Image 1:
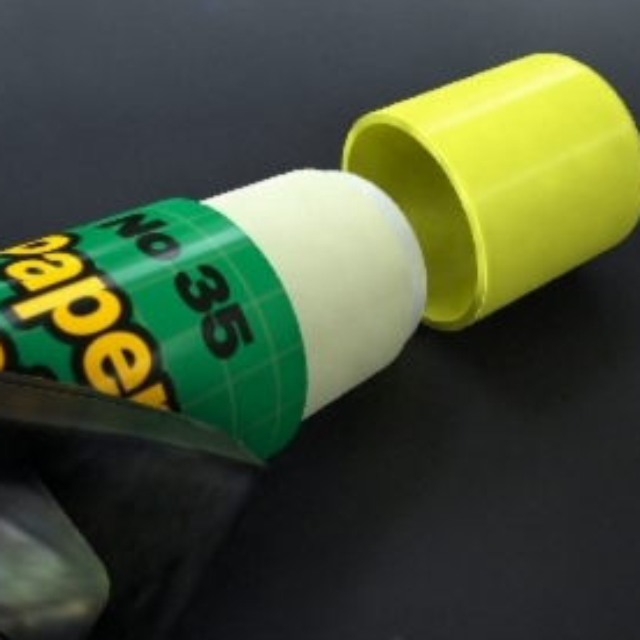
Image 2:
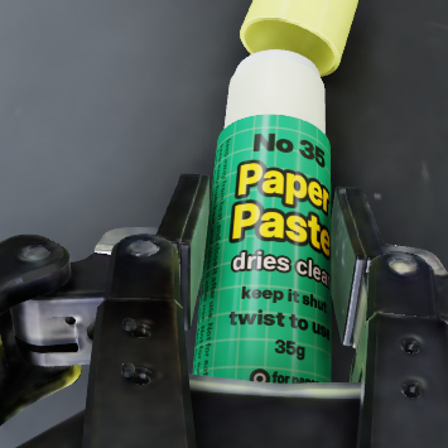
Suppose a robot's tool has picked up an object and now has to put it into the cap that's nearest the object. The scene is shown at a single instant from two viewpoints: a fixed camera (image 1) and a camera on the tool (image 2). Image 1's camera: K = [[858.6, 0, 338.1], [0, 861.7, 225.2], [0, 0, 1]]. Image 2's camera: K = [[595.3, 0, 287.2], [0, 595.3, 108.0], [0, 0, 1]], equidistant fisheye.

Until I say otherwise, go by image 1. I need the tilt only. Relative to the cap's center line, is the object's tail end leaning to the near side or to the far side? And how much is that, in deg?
near side, 20 deg
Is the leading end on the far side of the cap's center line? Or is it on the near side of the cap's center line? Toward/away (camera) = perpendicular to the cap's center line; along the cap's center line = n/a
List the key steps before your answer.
Image 1: leading end at (350, 263), cap at (406, 224)
Image 2: leading end at (277, 77), cap at (289, 49)
Let g be the gap along the axis, d the offset away from image 1's camera, and s the offset downward in image 1
s ≈ 1.5 mm
In image 1 it looks 8.6 mm out along the axis: 0.87 g + 0.5 d = 8.6
In image 2 it looks -0.2 mm across the axis (right is positive): -0.62 d + 0.78 s = -0.2
Solving: g = 8.6 mm, d = 2.2 mm
=> far side
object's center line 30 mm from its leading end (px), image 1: (167, 350)
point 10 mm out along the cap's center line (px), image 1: (343, 253)
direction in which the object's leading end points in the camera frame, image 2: [0.03, -0.79, 0.62]
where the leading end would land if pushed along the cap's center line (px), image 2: (286, 53)
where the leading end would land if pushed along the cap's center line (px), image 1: (403, 238)
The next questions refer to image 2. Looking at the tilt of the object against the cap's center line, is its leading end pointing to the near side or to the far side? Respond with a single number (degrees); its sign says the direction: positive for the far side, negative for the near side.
16
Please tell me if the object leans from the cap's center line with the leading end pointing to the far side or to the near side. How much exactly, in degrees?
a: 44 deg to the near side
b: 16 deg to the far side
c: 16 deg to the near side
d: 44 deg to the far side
b
